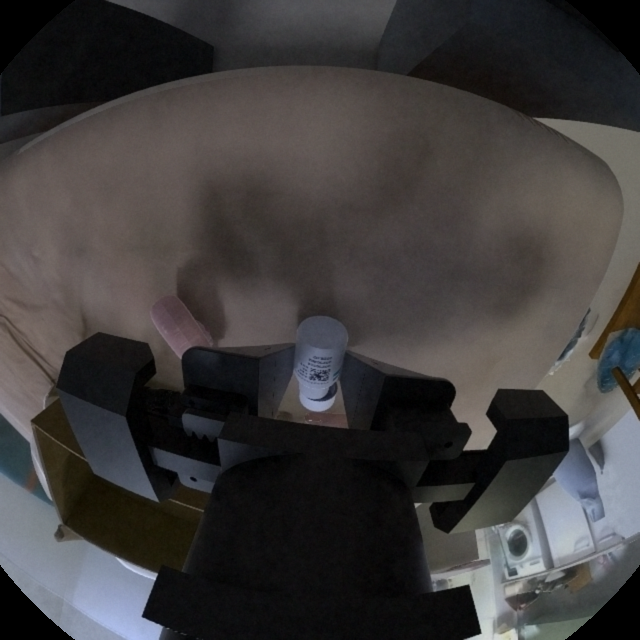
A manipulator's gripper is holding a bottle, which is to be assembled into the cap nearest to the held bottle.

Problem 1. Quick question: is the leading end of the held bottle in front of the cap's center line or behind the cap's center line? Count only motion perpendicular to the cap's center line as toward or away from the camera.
in front

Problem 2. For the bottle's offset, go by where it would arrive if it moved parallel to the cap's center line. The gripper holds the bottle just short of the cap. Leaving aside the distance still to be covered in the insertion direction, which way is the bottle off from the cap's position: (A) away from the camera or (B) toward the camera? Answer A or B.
B

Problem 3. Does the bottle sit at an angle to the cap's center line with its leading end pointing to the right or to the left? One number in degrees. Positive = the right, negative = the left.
-1

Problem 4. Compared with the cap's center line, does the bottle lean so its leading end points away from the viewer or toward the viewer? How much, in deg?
away, 1°
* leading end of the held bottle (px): (313, 386)
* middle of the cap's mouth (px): (318, 386)
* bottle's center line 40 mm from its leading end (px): (321, 342)
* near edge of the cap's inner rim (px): (316, 399)
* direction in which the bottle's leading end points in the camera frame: [-0.12, 0.77, 0.63]
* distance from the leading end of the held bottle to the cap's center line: 4 mm
